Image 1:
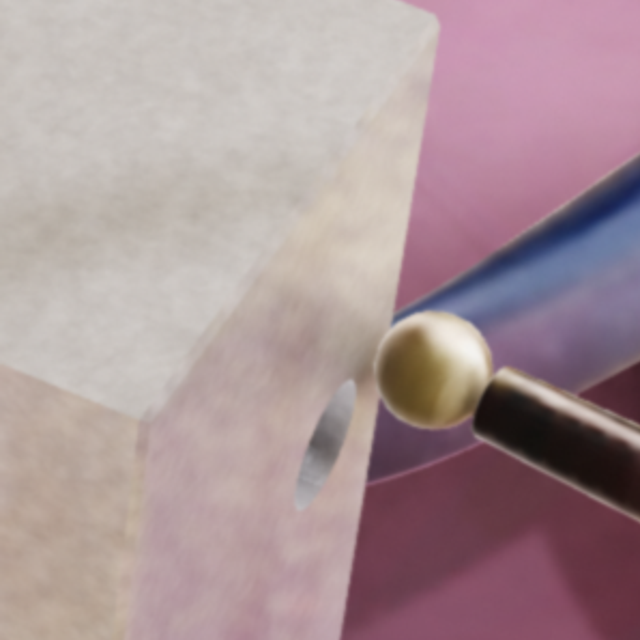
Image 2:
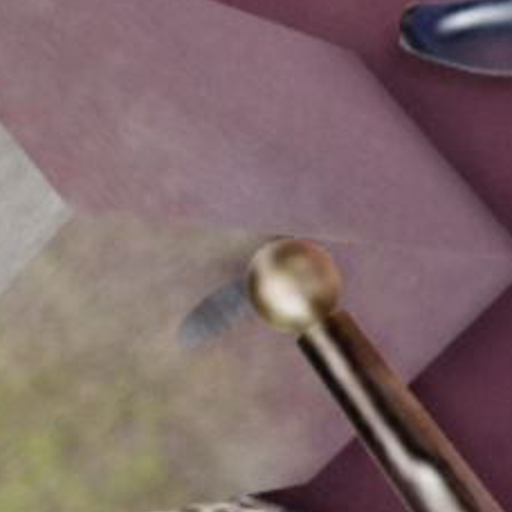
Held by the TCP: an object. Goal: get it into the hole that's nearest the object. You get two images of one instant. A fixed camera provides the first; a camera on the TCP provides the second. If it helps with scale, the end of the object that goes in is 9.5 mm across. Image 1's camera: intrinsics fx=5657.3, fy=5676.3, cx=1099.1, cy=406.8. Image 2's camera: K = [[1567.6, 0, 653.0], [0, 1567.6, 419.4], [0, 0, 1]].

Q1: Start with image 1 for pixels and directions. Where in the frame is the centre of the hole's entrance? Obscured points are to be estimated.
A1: [325, 445]

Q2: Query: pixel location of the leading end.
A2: [381, 345]

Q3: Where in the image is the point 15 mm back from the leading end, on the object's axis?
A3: [545, 423]

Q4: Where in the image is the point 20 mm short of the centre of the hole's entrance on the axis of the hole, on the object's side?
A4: [553, 538]

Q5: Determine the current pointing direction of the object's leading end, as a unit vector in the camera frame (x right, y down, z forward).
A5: [-0.90, -0.42, 0.13]

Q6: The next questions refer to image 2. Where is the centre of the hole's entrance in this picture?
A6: [220, 312]

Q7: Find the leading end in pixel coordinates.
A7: [265, 249]

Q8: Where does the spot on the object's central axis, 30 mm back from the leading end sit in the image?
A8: [440, 481]

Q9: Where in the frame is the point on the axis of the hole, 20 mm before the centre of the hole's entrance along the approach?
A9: [336, 455]

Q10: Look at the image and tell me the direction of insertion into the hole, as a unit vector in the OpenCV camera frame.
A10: [-0.64, -0.75, 0.14]

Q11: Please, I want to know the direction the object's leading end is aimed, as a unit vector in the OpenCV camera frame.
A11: [-0.61, -0.79, 0.10]

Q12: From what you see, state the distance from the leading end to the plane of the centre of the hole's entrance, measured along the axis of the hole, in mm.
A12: 0 mm

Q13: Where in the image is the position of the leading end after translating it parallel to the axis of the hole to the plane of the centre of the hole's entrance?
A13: [264, 248]

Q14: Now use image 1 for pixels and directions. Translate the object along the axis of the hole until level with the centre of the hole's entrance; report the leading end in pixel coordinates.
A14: [380, 345]

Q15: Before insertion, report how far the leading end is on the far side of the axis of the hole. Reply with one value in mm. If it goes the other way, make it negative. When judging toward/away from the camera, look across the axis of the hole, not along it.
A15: +4

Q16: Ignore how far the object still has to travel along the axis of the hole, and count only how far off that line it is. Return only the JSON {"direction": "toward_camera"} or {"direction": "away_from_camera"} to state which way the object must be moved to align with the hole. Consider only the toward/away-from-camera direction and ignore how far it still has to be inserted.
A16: {"direction": "toward_camera"}

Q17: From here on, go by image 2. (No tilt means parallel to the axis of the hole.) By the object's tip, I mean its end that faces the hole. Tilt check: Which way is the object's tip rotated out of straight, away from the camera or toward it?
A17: The tip is rotated 2.6° toward the camera.

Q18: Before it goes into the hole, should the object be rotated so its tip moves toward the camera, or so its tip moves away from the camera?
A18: It should be rotated so its tip moves away from the camera.
